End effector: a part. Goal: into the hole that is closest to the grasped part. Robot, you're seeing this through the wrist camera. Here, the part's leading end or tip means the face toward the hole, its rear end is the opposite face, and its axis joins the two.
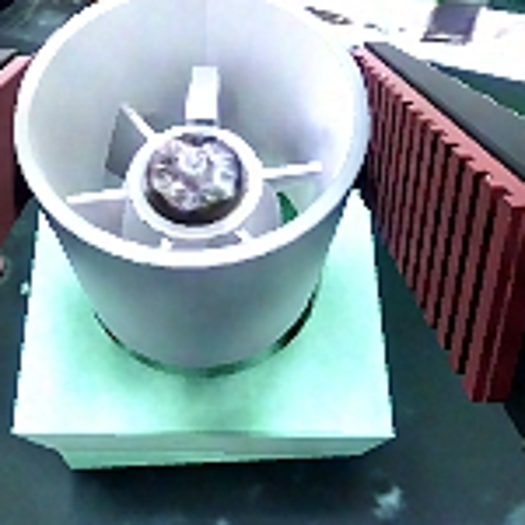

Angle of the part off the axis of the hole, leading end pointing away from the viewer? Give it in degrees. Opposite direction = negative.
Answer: -2.9
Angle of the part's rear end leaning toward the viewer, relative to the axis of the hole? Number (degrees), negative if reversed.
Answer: -2.9
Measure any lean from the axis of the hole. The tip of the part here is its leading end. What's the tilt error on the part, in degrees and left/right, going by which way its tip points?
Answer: 1.8° left
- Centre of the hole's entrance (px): (202, 256)
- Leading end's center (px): (198, 250)
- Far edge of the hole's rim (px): (189, 154)
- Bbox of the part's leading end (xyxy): [80, 151, 318, 367]
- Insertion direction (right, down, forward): [0.06, 0.42, 0.91]
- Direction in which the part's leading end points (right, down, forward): [0.03, 0.47, 0.88]
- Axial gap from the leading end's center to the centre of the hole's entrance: 3 mm
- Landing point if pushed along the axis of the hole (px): (199, 255)
